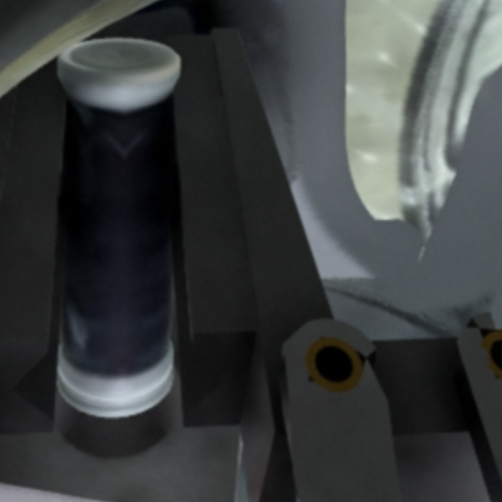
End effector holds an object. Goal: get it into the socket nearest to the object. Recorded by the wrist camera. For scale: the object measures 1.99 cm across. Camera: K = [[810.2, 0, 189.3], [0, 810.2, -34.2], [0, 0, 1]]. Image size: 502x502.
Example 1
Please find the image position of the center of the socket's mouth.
(115, 392)

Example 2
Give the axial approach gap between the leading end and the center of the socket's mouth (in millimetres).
4.1 mm

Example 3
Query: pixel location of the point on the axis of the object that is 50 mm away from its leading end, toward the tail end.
(118, 103)

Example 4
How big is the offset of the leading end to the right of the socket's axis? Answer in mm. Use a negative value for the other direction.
-0.1

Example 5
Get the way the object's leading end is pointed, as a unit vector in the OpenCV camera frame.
[-0.03, 0.98, 0.19]

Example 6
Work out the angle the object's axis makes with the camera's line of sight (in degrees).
52.0°

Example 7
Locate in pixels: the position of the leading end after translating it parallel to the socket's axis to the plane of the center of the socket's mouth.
(115, 393)

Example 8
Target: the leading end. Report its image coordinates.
(115, 377)

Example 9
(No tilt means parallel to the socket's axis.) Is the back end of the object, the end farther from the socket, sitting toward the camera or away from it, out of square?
Away from it

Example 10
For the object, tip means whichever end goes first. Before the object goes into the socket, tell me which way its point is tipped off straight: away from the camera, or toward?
Toward
